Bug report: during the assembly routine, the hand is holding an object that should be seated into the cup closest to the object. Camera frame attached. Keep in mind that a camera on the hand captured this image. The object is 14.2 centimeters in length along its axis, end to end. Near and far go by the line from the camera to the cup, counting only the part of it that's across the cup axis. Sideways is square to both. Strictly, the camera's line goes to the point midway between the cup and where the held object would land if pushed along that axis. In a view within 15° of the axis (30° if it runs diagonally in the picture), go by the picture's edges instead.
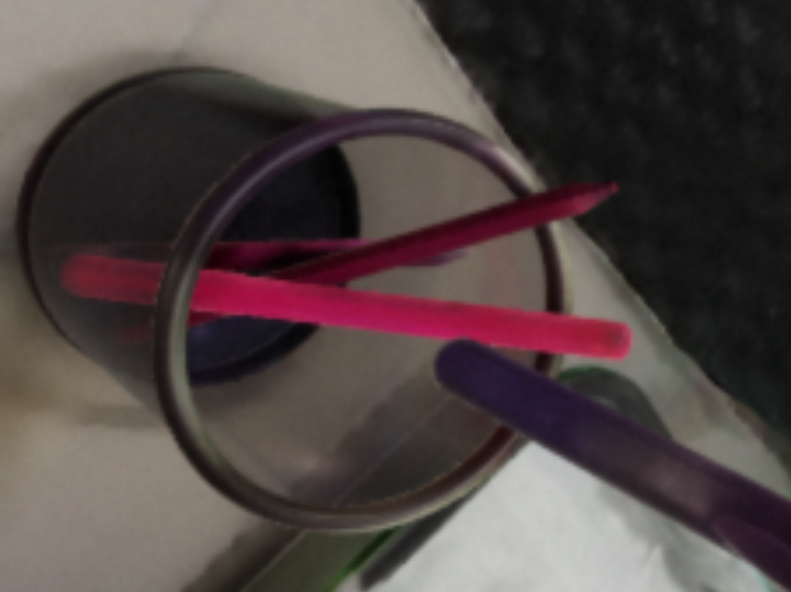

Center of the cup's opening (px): (392, 330)
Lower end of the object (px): (453, 361)
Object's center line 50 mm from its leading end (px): (609, 447)
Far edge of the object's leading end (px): (473, 372)
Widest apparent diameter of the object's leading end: 54 px
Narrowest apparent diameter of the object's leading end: 45 px
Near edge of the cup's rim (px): (217, 236)
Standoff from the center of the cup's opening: 35.0 mm
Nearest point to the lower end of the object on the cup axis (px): (482, 378)
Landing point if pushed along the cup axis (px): (362, 313)

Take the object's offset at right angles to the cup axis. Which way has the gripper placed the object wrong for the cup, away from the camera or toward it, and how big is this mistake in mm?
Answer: Toward the camera, 7.9 mm.

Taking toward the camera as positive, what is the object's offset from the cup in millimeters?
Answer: 7.9 mm
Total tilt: 1 degree
